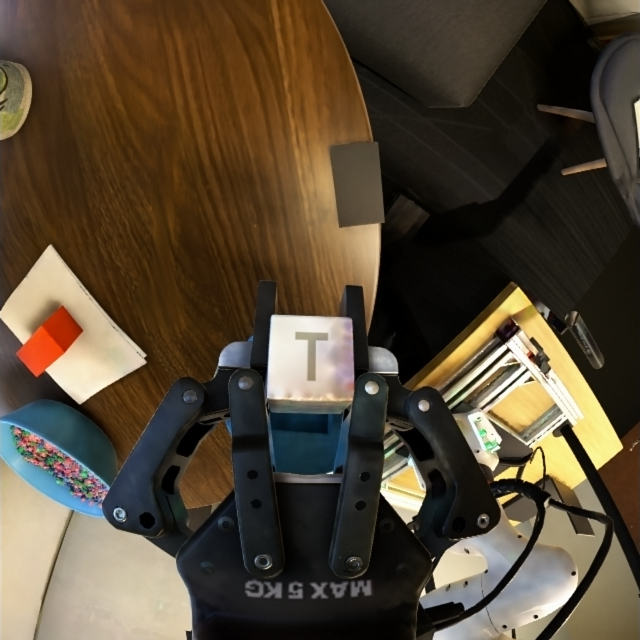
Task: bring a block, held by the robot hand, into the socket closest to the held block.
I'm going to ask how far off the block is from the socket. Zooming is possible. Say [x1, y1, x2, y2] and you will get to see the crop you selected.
[220, 330, 370, 480]
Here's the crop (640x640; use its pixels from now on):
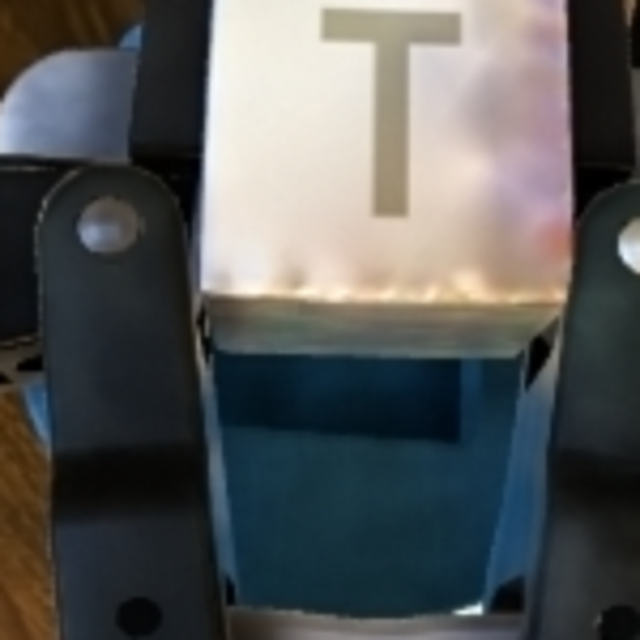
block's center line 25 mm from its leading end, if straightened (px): [399, 83]
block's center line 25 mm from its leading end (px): [383, 131]
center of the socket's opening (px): [345, 298]
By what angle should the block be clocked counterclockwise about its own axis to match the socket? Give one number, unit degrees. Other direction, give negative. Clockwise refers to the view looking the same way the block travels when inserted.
-3
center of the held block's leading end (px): [369, 204]
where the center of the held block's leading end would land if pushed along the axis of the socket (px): [350, 280]
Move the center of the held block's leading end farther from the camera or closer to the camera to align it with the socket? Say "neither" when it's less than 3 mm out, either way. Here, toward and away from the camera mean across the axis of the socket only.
neither
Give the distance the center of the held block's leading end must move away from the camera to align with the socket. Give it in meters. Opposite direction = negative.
-0.0022
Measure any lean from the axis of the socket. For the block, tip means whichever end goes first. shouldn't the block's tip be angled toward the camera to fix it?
yes
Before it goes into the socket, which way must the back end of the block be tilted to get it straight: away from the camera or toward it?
The back end must be tilted 10° away from the camera.
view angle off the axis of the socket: 21°
